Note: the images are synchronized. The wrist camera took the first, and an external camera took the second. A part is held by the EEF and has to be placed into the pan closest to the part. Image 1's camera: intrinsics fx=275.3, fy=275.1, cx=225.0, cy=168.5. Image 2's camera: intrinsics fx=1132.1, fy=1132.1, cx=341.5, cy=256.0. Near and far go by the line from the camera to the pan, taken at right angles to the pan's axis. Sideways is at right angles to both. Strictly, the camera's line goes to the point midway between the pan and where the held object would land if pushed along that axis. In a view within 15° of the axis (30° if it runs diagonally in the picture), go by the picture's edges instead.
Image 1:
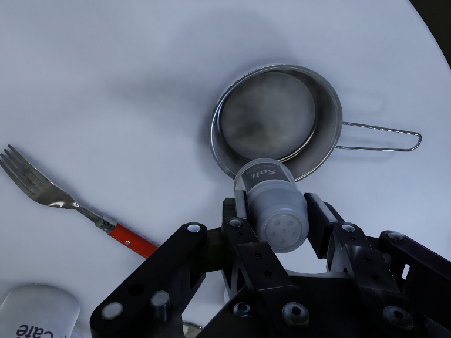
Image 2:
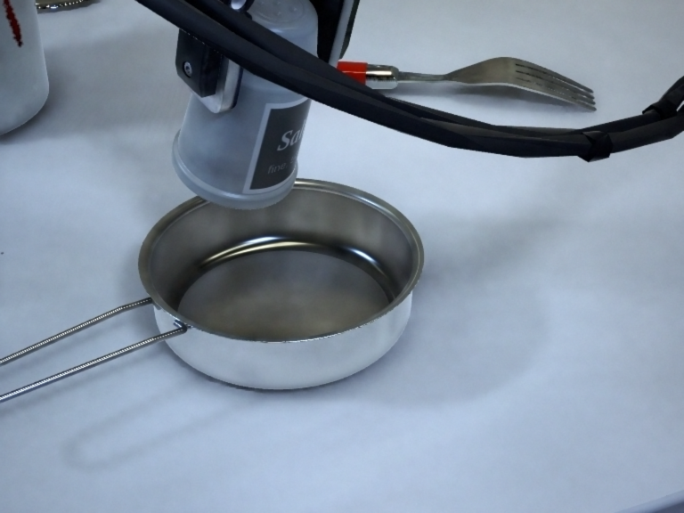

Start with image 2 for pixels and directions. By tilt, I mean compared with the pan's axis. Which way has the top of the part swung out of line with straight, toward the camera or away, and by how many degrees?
Toward the camera, 12°
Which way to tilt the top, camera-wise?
Away from the camera.
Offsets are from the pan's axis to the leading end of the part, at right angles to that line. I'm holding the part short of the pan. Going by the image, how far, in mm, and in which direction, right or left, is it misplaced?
15 mm, left
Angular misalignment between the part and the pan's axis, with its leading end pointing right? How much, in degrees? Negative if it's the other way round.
-14
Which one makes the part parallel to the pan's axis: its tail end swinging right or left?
left
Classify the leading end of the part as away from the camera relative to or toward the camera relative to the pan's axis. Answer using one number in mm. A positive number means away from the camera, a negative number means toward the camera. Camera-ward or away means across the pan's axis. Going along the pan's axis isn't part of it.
34
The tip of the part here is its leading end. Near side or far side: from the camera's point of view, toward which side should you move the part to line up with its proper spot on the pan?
Near side
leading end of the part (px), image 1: [263, 187]
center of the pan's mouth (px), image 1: [275, 134]
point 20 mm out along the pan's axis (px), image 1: [282, 147]
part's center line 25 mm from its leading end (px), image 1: [268, 198]
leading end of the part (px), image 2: [233, 165]
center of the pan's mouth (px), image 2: [281, 251]
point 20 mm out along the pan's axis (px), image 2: [279, 202]
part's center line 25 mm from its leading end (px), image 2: [247, 113]
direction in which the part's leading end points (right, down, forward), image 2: [-0.26, 0.67, 0.70]
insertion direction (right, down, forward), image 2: [0.00, 0.82, 0.58]
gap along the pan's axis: 15 mm
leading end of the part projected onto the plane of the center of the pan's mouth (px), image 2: [235, 201]
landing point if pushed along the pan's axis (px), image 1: [259, 176]
